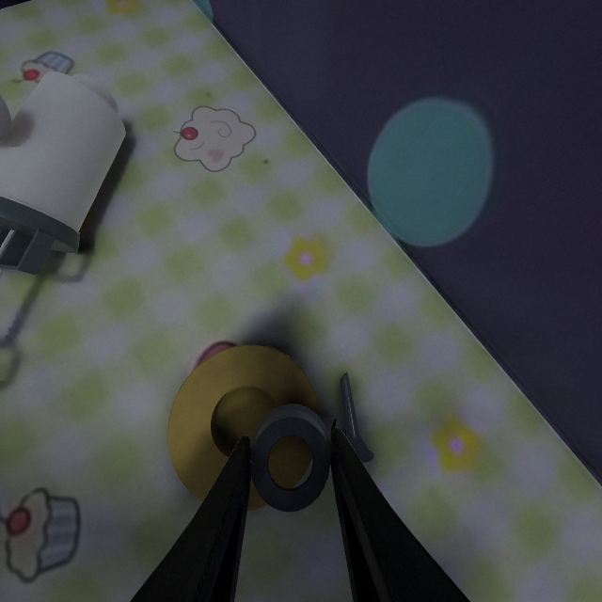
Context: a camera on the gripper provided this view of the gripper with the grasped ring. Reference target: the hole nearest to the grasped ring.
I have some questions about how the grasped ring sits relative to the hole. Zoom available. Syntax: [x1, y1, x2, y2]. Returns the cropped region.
[210, 330, 460, 580]
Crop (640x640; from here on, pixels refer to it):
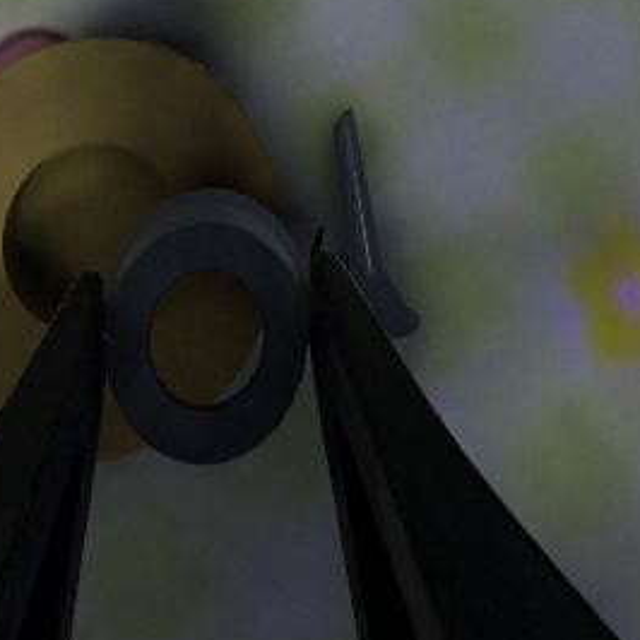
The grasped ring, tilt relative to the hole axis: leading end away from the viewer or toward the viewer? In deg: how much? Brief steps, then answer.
If it were straight, the grasped ring would be seen about 23° from end-on
It's seen about 17° from end-on
Its back end leans 23 - 17 = 6° toward the viewer, so its leading end points away from the viewer
So: 6 degrees away
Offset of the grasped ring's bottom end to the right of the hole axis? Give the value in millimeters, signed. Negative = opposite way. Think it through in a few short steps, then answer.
Leading end at (207, 300), hole at (91, 234)
Gap along the axis ≈ 20.6 mm
Pushed straight in, it lands at (206, 255)
Its miss has a component of 117.2 px to the right
Scale that way ≈ 4.63 px/mm
Offset = 117.2 / 4.63 = 25.3 mm
So: 25.3
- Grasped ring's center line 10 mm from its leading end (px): (207, 323)
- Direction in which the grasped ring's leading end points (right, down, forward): [-0.04, 0.32, 0.95]
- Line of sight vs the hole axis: 20 degrees
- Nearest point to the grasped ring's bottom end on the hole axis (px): (67, 274)
